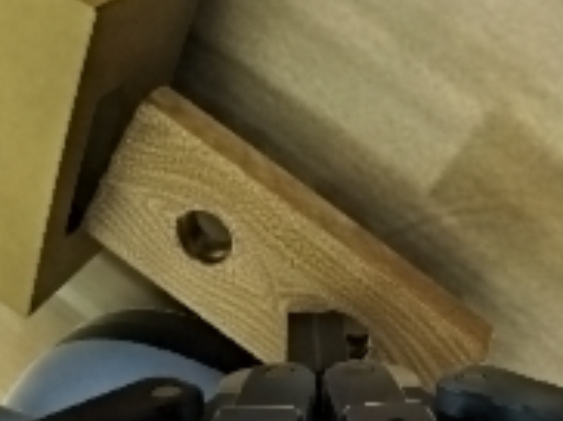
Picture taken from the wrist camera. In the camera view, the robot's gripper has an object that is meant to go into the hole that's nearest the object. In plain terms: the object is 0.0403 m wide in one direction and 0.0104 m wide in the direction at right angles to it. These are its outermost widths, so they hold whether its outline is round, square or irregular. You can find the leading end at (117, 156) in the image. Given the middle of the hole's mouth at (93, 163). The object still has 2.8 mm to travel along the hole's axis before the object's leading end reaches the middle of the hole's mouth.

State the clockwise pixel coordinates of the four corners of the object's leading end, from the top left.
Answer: (140, 98), (163, 81), (99, 206), (76, 226)
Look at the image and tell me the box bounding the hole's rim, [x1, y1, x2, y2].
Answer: [62, 78, 129, 240]
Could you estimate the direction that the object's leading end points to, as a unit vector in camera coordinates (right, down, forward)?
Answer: [-0.81, -0.59, -0.05]
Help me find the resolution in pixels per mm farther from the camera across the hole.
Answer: 1.6
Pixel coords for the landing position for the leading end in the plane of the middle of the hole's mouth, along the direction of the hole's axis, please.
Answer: (107, 150)
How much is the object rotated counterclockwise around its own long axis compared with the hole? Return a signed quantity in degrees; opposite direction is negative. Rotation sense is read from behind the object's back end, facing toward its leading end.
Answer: -3
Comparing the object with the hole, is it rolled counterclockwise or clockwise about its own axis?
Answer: clockwise
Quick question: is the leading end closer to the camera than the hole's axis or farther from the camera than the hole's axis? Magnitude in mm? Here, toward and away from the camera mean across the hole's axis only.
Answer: farther, 3.3 mm
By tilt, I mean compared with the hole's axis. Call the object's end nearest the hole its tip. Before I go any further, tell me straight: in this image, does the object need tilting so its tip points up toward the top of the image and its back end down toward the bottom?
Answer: No
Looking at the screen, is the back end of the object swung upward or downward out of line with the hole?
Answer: downward
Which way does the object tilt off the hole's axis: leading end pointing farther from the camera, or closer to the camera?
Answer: closer
